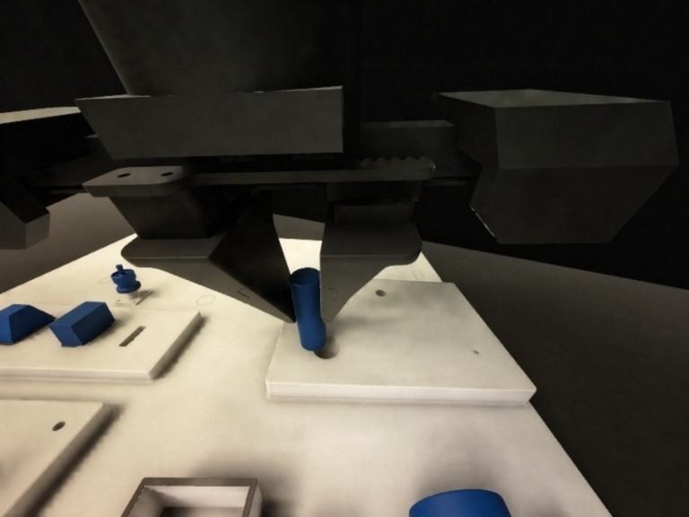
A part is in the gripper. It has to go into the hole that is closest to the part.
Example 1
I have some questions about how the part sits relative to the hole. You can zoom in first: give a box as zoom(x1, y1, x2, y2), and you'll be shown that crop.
zoom(250, 270, 370, 390)
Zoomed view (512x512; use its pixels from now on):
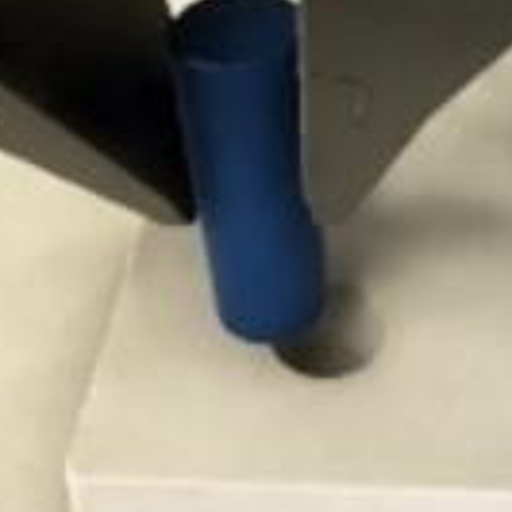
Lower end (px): (273, 297)
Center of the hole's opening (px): (327, 327)
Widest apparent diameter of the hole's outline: 116 px
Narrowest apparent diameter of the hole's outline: 95 px
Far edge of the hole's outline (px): (326, 281)
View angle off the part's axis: 39°
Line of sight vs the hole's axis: 40°
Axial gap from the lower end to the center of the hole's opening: 3.2 mm
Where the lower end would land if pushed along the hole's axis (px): (272, 312)
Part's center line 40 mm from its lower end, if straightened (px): (275, 73)
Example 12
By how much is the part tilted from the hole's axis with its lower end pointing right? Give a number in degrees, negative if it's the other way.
5
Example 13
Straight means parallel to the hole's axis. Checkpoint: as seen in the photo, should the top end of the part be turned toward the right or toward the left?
right
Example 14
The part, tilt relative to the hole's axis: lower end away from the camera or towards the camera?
Away
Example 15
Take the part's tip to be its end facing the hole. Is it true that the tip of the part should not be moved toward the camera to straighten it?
No
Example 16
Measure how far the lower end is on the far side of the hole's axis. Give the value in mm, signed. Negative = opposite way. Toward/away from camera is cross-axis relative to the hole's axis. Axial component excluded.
2.7
